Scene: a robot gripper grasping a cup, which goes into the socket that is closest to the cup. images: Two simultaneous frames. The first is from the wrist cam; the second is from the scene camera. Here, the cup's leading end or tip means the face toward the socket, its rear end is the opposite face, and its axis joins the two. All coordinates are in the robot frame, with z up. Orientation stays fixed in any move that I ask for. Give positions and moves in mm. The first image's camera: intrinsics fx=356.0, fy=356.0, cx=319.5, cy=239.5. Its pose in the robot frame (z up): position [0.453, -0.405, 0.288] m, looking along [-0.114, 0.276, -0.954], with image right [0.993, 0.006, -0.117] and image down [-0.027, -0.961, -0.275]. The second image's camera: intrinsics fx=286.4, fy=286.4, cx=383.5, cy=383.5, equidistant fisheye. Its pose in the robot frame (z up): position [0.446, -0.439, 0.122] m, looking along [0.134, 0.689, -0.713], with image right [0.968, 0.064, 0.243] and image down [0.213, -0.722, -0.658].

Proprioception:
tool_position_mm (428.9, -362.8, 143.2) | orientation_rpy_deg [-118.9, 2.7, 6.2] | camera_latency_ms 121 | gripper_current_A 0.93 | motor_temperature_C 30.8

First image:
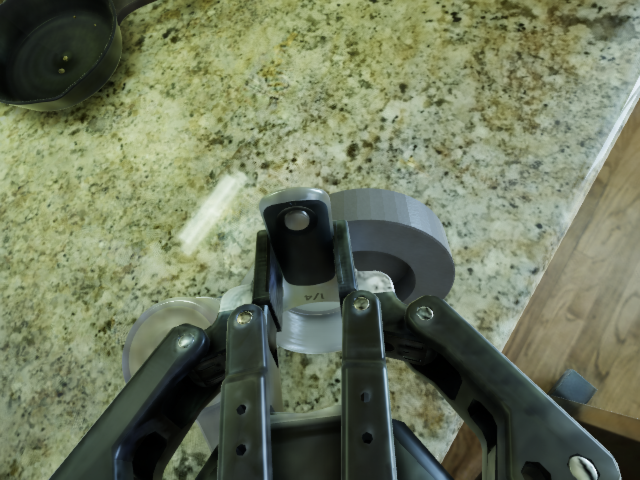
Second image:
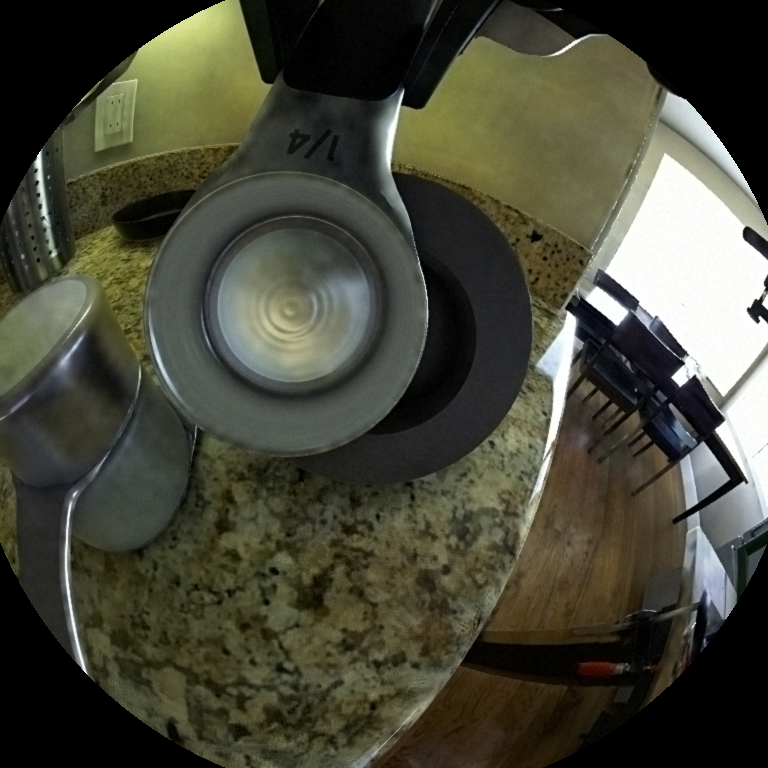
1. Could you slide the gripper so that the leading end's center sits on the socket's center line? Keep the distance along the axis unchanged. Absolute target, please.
(455.4, -365.2, 137.6)
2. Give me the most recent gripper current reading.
0.93 A
